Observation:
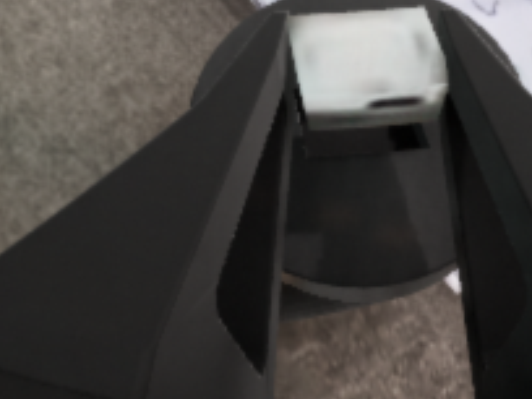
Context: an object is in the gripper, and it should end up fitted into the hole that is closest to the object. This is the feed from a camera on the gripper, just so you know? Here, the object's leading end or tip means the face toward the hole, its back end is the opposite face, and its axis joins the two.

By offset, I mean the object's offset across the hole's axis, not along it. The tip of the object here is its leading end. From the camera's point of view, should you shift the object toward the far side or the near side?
The far side

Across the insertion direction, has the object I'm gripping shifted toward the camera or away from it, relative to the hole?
It has shifted toward the camera.

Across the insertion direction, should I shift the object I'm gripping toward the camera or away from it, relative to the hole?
I should shift it away from the camera.

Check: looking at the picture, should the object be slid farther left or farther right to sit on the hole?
Farther left

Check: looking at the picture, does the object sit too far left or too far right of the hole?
Too far right

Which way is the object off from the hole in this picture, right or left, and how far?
Right, 1.6 mm
